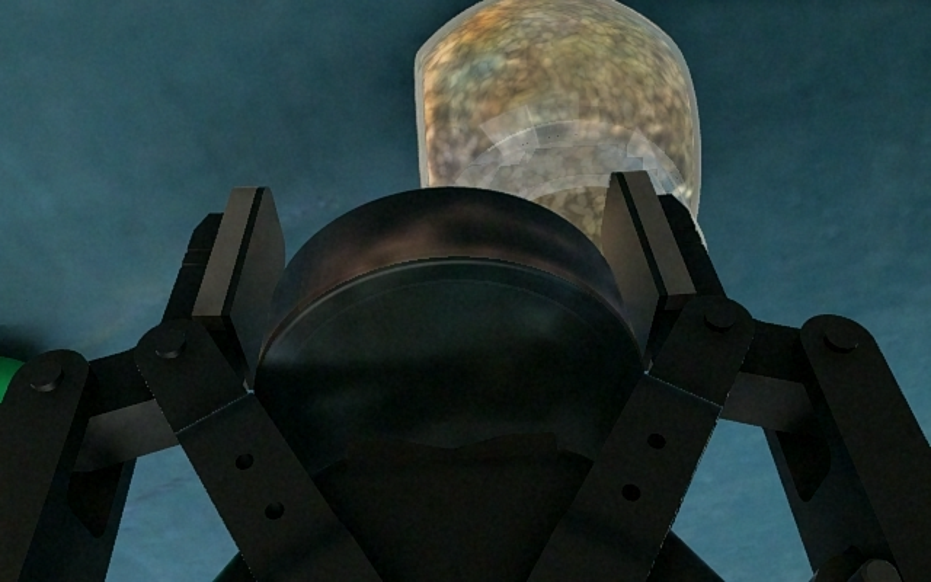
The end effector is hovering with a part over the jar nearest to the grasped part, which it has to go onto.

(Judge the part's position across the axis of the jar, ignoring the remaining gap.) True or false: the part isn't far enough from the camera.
True

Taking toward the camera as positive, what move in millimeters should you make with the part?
-19.1 mm

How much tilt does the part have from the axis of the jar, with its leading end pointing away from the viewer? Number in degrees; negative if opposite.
0
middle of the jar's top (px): (578, 288)
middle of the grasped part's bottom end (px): (447, 338)
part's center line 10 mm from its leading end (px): (449, 375)
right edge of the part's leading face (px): (622, 306)
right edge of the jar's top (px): (710, 264)
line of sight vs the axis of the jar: 40°
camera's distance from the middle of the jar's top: 17.7 cm
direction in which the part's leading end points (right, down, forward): [-0.06, -0.61, 0.79]
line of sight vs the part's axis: 41°
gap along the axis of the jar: 30.7 mm
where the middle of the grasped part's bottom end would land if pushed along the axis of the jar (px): (441, 245)
